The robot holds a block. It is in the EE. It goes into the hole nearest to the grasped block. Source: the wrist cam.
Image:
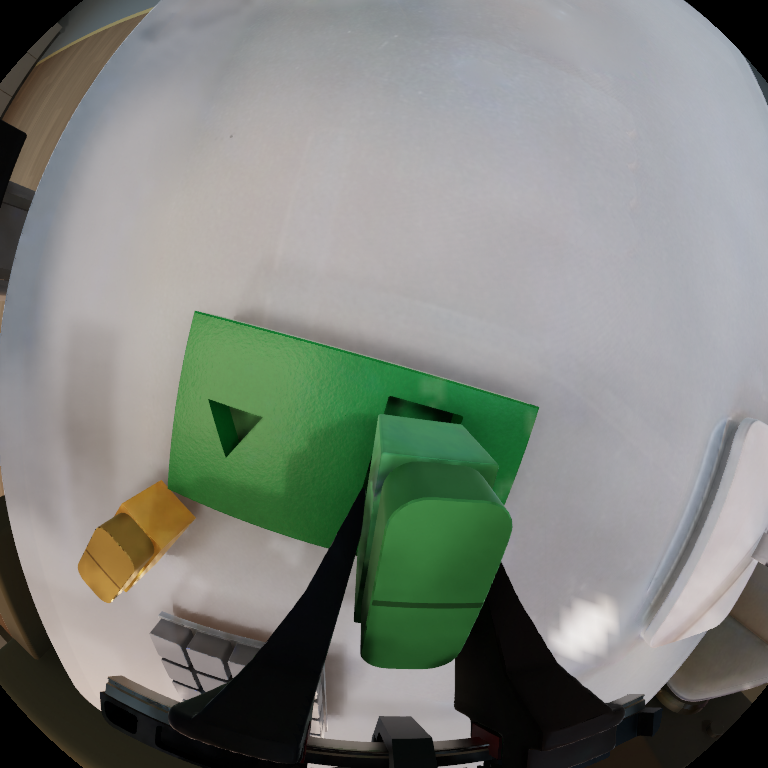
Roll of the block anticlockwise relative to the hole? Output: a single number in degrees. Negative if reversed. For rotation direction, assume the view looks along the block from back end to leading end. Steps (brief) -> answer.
Across its leading end, its midline runs from (366, 491) to (445, 499)
Matched to the hole, that would run from (367, 487) to (444, 504)
So it's rolled about 7° anticlockwise
=> 7
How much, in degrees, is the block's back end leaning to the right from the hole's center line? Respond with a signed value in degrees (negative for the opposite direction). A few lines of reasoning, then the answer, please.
Leading end at (406, 496)
50 mm back along its center line: (425, 586)
If it were straight, that would be at (419, 576)
The difference has a component of 4.6 px to the right
At about 4.04 px/mm, that's 4.6 / 4.04 = 1.1 mm
Its back end leans asin(1.1 / 50) = 1° that way, so its leading end points to the left
=> 1
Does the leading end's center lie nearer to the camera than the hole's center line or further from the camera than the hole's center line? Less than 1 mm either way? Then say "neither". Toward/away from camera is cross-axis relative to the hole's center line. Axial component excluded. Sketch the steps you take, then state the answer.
Leading end at (406, 496), hole at (404, 477)
Gap along the axis ≈ 14.5 mm
Pushed straight in, it lands at (404, 482)
Its miss has a component of 5.1 px further from the camera
Scale that way ≈ 2.18 px/mm
Offset = 5.1 / 2.18 = 2.3 mm
=> further
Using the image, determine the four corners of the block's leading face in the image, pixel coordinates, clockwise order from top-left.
(378, 413), (462, 424), (429, 561), (357, 555)
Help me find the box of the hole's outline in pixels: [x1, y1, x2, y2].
[349, 395, 463, 546]
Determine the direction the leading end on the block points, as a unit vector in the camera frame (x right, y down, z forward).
[-0.03, -0.16, 0.99]
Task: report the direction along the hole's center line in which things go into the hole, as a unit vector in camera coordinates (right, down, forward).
[0.00, -0.09, 1.00]
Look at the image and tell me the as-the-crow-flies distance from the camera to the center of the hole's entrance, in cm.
14.3 cm
